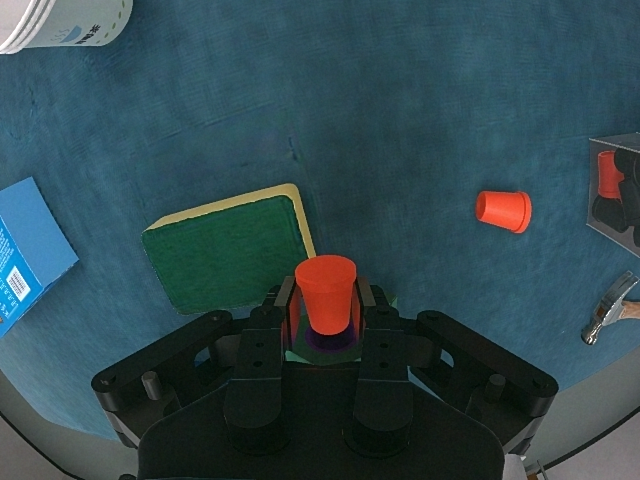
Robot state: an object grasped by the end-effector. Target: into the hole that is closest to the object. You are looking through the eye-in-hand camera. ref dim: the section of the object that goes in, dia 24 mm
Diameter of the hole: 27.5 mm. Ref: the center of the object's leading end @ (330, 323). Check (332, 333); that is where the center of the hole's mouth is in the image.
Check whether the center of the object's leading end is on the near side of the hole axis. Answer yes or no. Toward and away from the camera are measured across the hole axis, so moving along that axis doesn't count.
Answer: Yes

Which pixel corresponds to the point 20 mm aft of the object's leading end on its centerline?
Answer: (327, 292)

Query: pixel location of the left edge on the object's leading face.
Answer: (310, 324)

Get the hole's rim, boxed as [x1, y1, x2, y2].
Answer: [309, 319, 355, 350]

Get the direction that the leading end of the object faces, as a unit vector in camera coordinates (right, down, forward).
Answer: [0.08, 0.92, 0.38]

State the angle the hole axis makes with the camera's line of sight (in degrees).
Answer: 48

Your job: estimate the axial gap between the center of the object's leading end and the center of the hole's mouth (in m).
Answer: 0.018

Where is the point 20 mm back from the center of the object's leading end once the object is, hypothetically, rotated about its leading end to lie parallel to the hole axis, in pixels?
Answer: (327, 292)

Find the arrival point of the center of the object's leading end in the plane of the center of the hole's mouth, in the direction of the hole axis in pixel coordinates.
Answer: (332, 346)
